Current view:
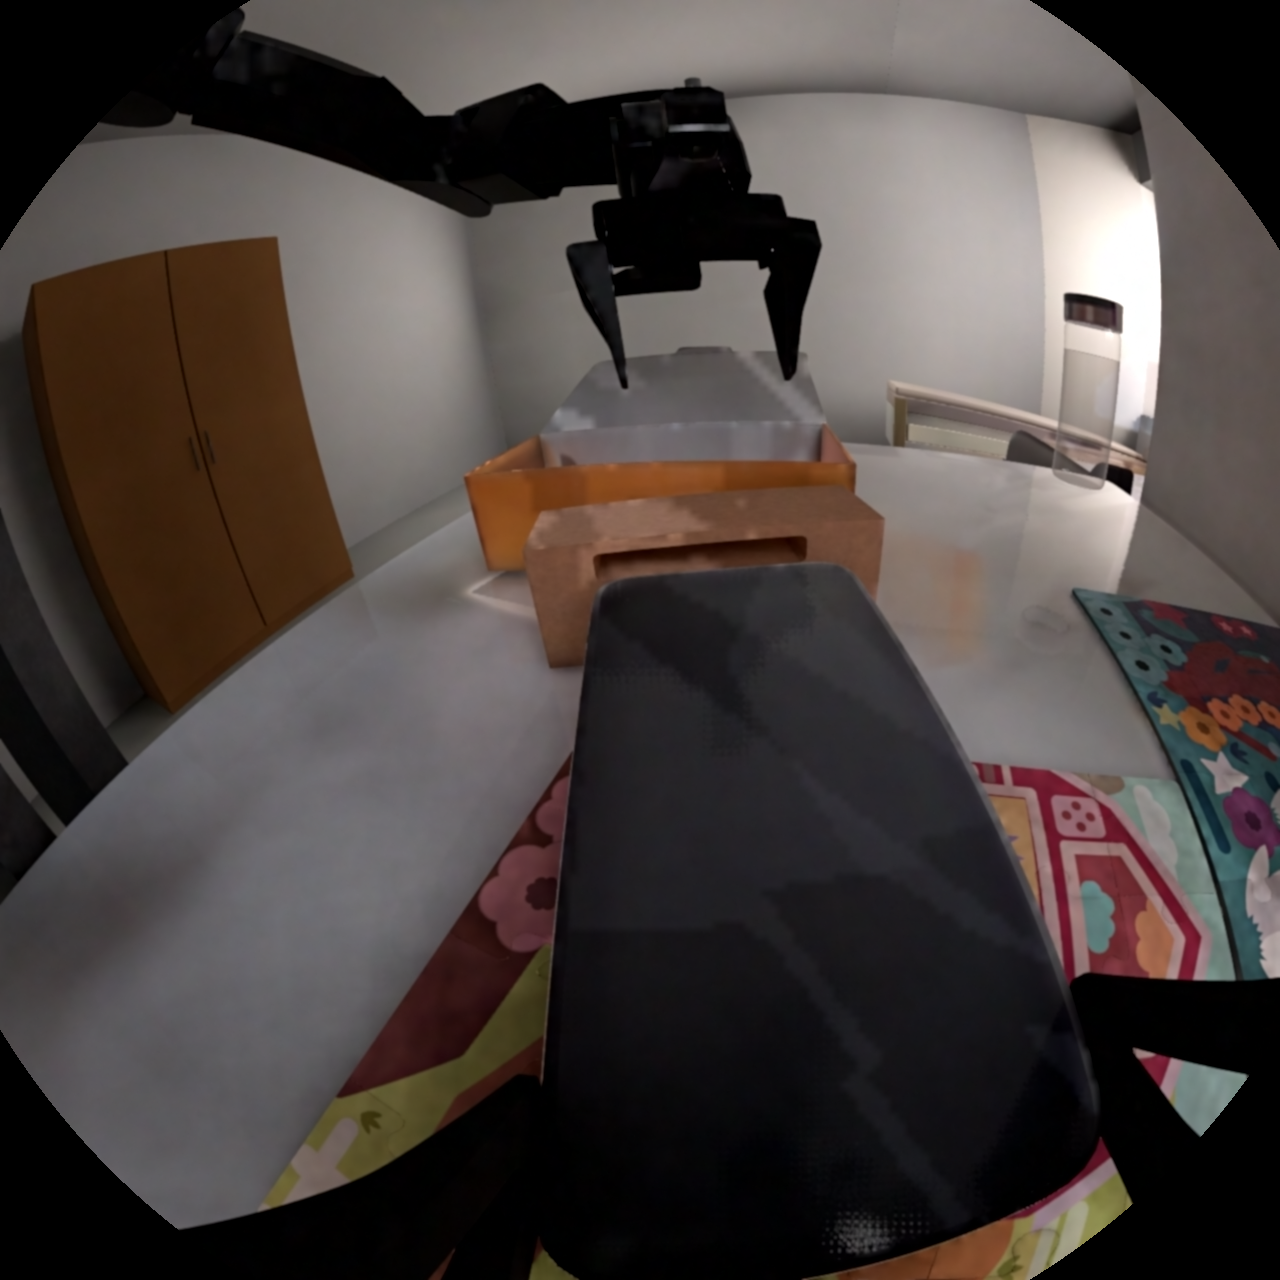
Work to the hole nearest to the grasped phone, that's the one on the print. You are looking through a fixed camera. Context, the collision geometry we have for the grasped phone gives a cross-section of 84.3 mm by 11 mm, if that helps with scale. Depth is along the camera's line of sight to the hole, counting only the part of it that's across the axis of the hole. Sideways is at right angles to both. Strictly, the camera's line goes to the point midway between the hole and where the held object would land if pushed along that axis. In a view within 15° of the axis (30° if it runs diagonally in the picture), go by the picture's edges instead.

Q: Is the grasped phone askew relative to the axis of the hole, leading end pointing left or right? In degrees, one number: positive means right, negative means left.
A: 2

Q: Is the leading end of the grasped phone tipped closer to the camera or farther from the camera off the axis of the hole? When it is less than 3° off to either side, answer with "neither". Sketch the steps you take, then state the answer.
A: If it were straight, the grasped phone would be seen about 27° from end-on
It's seen about 31° from end-on
Its tail end leans 31 - 27 = 4° farther from the camera, so its leading end points closer to the camera
So: closer

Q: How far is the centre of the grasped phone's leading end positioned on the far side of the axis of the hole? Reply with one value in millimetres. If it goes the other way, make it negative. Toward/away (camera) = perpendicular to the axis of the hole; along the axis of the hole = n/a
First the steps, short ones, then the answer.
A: Leading end at [724, 580], hole at [702, 557]
Gap along the axis ≈ 33.3 mm
Pushed straight in, it lands at [710, 542]
Its miss has a component of 11.5 px closer to the camera
Scale that way ≈ 2.36 px/mm
Offset = 11.5 / 2.36 = 4.9 mm
So: -4.9
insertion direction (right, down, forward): [-0.01, -0.54, 0.84]
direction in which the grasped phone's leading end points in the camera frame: [0.00, -0.59, 0.81]
